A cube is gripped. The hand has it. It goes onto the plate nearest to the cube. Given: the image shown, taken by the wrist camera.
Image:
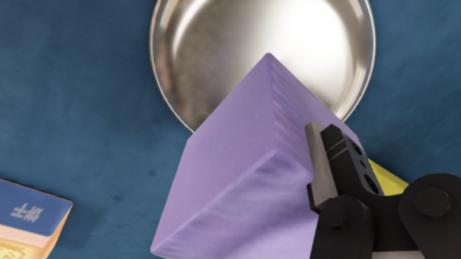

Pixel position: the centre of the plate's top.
(265, 84)
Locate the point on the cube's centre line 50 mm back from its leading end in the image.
(277, 205)
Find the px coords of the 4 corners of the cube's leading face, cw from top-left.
(268, 49), (357, 134), (274, 192), (186, 139)
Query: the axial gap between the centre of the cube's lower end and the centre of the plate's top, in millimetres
24.8 mm
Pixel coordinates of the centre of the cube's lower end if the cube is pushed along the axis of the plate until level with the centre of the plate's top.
(270, 114)
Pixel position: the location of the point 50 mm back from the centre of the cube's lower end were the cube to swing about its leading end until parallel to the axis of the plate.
(278, 205)
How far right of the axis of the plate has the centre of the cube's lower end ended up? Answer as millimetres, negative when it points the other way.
1.6
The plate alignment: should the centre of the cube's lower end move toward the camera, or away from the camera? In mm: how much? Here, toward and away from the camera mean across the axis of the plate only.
toward, 21.9 mm
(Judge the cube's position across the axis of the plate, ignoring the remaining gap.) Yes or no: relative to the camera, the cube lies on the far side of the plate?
Yes
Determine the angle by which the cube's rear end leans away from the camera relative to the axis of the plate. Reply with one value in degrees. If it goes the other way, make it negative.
0
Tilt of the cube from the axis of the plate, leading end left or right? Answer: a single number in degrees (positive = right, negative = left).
1
